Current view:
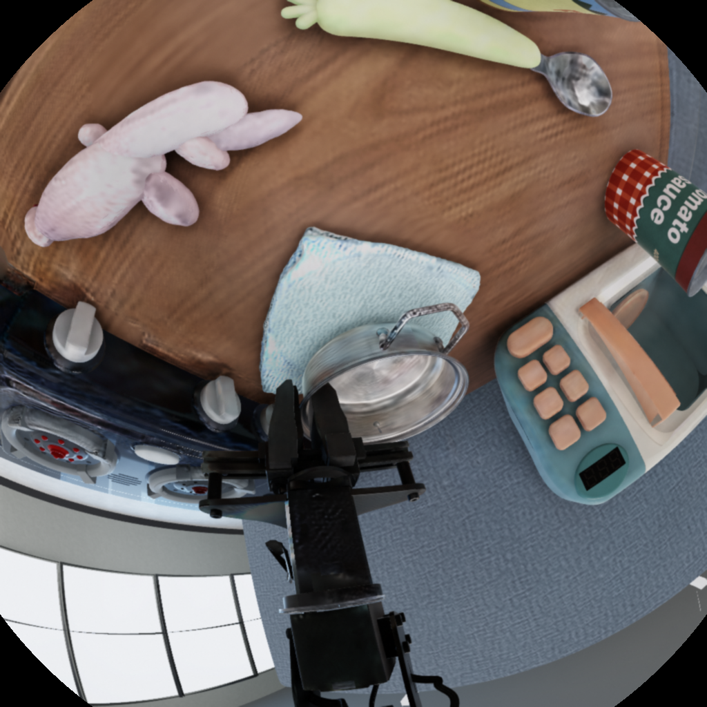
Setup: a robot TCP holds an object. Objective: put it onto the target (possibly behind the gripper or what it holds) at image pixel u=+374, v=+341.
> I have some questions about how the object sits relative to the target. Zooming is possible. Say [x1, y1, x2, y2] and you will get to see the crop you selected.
[200, 110, 640, 550]
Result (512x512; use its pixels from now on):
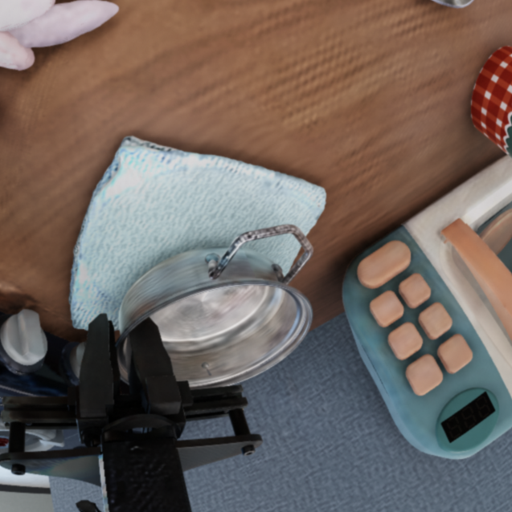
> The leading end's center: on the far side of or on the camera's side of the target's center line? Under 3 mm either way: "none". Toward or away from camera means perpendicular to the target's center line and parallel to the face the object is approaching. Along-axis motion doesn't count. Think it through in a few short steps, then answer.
Leading end at (201,300), target at (202,268)
Gap along the axis ≈ 7.5 mm
Pushed straight on, it lands at (197,290)
Its miss has a component of 18.0 px away from the camera
Scale that way ≈ 1.11 px/mm
Offset = 18.0 / 1.11 = 16.2 mm
Answer: Far side
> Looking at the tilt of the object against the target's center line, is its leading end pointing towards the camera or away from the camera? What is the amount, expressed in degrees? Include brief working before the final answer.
Leading end at (201,300)
30 mm back along its center line: (215,347)
If it were straight, that would be at (218,347)
The difference has a component of 1.1 px towards the camera
At about 0.86 px/mm, that's 1.1 / 0.86 = 1.3 mm
Its rear end leans asin(1.3 / 30) = 2° that way, so its leading end points away from the camera
Answer: Away, 2°
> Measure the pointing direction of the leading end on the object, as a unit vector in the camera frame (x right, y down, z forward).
[-0.19, -0.75, 0.63]
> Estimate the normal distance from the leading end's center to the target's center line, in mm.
17.5 mm
